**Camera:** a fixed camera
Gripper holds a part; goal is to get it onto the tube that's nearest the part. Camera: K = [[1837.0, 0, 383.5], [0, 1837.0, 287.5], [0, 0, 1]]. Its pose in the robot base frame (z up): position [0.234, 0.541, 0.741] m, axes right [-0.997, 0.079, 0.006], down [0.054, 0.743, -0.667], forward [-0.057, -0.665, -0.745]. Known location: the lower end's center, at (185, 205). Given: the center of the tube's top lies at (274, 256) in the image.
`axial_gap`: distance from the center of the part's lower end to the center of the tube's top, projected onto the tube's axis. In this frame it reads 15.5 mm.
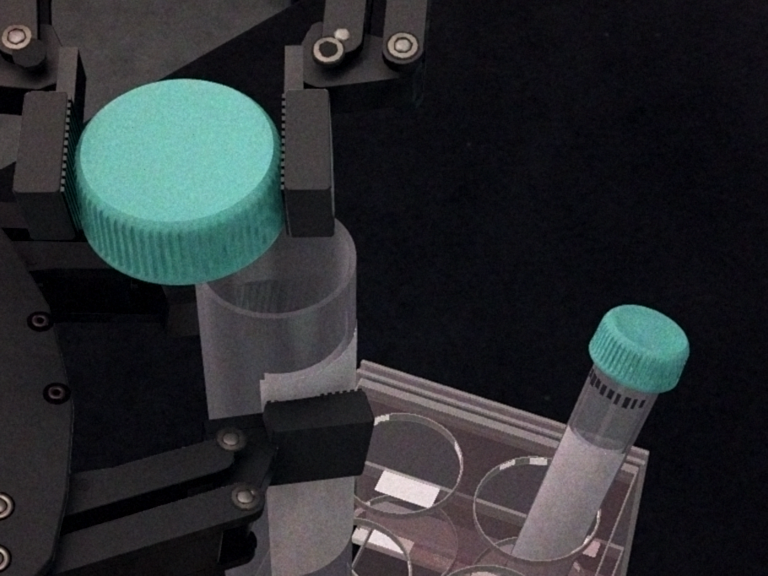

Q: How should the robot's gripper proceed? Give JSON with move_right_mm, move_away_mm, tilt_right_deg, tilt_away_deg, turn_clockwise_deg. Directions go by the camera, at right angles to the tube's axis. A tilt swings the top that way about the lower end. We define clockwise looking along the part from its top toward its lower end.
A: {"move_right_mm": 14.3, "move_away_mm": 1.1, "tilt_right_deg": 1, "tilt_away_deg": 3, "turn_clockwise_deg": 0}

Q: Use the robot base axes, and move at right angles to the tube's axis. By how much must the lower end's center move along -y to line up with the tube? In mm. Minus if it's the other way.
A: 1.6

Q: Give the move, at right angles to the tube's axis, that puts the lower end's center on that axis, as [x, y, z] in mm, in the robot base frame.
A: [-14.3, -1.6, 0.0]

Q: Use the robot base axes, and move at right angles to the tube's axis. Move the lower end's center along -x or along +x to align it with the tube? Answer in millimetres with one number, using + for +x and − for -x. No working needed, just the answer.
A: -14.3

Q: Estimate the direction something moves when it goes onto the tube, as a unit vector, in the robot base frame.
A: [0.00, 0.00, -1.00]

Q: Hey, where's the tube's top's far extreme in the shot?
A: (268, 198)

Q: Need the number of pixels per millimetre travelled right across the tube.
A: 5.8

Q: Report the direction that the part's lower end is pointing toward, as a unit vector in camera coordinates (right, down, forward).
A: [0.01, 0.62, 0.78]

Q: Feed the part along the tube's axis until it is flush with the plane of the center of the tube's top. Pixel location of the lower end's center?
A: (191, 268)

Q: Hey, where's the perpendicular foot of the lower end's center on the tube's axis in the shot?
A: (271, 193)

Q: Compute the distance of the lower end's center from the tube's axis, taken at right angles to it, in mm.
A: 14.4
